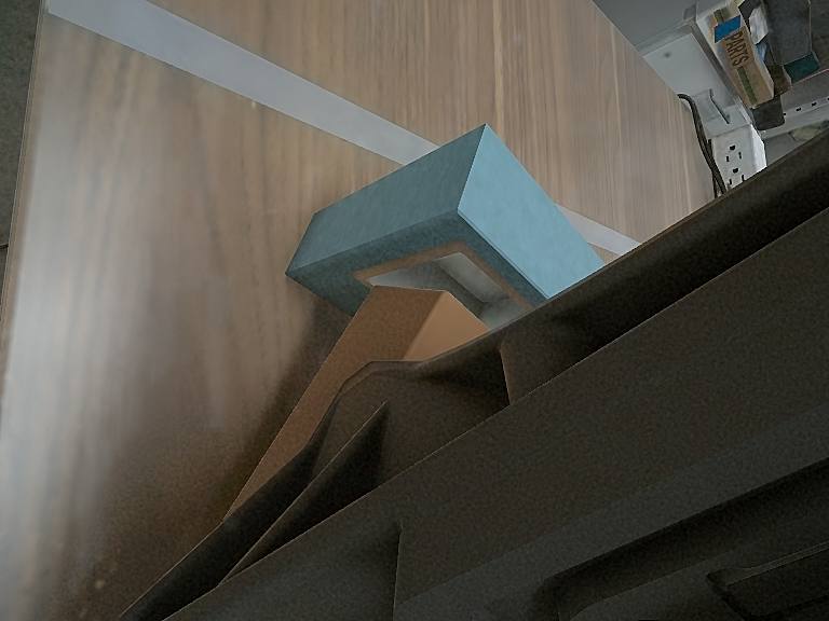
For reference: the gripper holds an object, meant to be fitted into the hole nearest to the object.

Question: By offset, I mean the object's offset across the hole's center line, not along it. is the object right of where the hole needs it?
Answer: yes
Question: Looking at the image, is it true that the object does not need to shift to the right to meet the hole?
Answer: Yes
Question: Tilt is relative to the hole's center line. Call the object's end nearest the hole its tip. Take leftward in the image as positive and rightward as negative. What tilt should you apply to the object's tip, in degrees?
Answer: 13°
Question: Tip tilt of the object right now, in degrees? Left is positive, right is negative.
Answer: -13°
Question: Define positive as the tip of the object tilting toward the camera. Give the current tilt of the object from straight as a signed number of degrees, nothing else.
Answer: 8
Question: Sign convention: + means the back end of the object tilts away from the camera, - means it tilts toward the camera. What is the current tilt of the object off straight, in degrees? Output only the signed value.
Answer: +8
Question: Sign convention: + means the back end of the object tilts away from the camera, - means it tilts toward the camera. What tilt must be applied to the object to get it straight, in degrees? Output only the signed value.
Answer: -8
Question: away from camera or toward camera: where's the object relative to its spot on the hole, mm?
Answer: toward camera, 5.7 mm
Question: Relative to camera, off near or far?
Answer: Near
